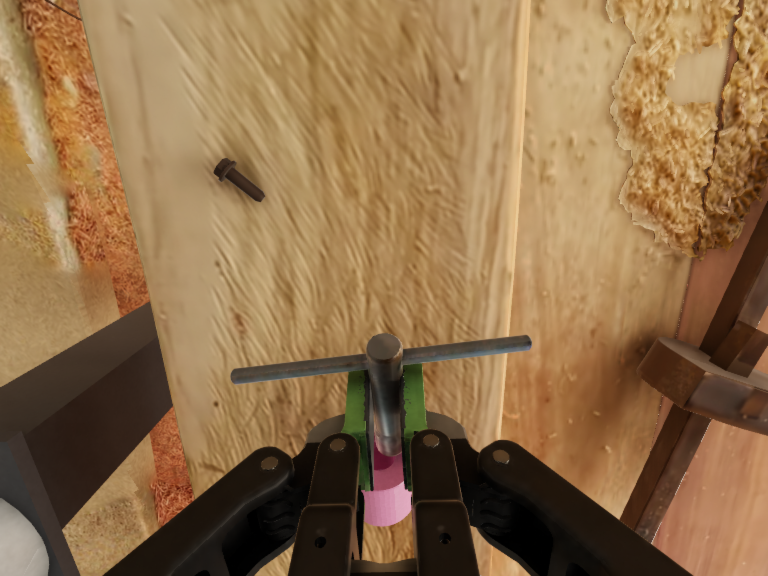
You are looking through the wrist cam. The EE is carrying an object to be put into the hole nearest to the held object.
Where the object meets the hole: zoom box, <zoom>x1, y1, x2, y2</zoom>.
<zoom>310, 340, 490, 520</zoom>
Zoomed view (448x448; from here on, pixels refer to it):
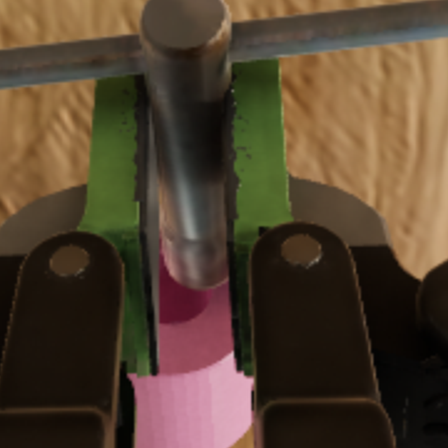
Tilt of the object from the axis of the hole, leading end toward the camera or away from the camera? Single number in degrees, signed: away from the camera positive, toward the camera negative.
+11.8
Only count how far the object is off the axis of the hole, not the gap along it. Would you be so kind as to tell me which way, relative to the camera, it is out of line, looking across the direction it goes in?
Away from the camera
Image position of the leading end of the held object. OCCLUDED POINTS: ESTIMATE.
(201, 254)
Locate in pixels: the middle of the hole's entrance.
(172, 287)
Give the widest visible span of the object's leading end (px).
76
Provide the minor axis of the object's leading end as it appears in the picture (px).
74
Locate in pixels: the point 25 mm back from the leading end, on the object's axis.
(197, 193)
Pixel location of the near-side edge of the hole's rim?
(174, 324)
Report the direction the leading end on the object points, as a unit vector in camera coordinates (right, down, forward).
[0.05, 0.71, 0.71]
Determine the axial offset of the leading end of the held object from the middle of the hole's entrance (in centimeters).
0.30
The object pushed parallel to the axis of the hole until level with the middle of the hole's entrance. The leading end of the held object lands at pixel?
(202, 264)
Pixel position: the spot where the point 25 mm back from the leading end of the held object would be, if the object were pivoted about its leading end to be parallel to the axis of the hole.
(196, 167)
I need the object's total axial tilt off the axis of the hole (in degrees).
11.8
